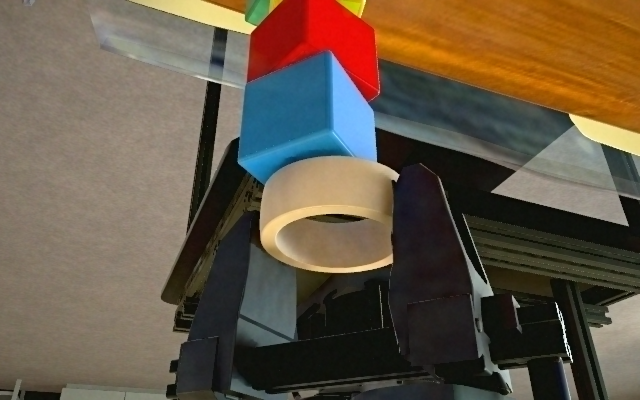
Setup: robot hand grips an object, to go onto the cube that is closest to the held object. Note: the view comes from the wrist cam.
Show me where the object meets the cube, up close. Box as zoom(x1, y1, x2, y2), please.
zoom(180, 50, 480, 350)
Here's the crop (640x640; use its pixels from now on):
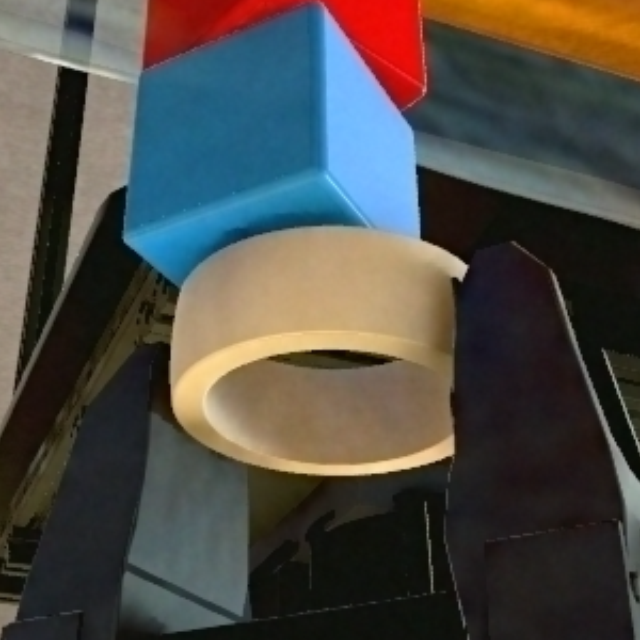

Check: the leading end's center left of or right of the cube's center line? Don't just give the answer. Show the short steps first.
Leading end at [333, 311], cube at [278, 270]
Gap along the axis ≈ 2.7 mm
Pushed straight on, it lands at [333, 294]
Its miss has a component of 54.3 px right
Scale that way ≈ 7.6 px/mm
Offset = 54.3 / 7.6 = 7.1 mm
Answer: Right

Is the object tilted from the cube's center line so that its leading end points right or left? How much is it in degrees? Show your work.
Leading end at [333, 311]
10 mm back along its center line: [334, 378]
If it were straight, that would be at [335, 378]
The difference has a component of 1.1 px left
At about 7.81 px/mm, that's 1.1 / 7.81 = 0.1 mm
Its back end leans asin(0.1 / 10) = 1° that way, so its leading end points right
Answer: Right, 1 deg

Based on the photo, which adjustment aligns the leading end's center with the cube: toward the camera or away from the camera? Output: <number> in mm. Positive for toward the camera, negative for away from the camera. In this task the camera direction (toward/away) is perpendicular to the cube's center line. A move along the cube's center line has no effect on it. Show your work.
Leading end at [333, 311], cube at [278, 270]
Gap along the axis ≈ 2.7 mm
Pushed straight on, it lands at [333, 294]
Its miss has a component of 24.3 px away from the camera
Scale that way ≈ 4.12 px/mm
Offset = 24.3 / 4.12 = 5.9 mm
Answer: 5.9

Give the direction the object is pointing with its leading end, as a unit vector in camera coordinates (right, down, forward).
[0.01, -0.86, 0.51]

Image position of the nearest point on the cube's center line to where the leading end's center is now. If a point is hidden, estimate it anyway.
[278, 288]
